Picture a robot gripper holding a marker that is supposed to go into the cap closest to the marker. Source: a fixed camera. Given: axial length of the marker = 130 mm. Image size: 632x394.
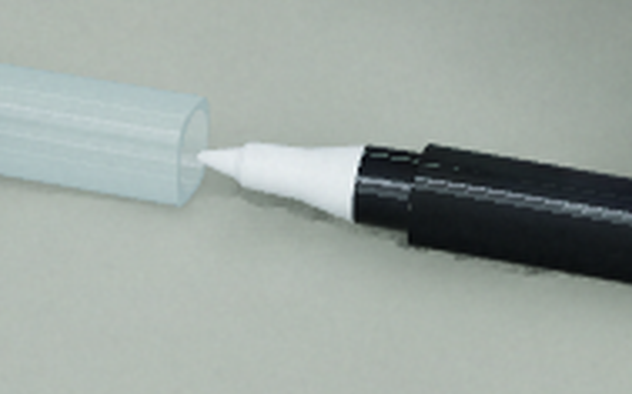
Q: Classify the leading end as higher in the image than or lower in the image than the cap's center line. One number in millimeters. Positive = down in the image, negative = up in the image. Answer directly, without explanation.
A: 0.4

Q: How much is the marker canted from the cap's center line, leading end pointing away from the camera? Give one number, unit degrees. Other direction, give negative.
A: -1
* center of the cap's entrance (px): [193, 151]
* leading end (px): [197, 156]
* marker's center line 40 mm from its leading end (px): [576, 221]
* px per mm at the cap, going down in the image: 9.6
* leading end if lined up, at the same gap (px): [198, 151]
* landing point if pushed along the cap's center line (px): [192, 155]
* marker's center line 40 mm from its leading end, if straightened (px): [576, 220]
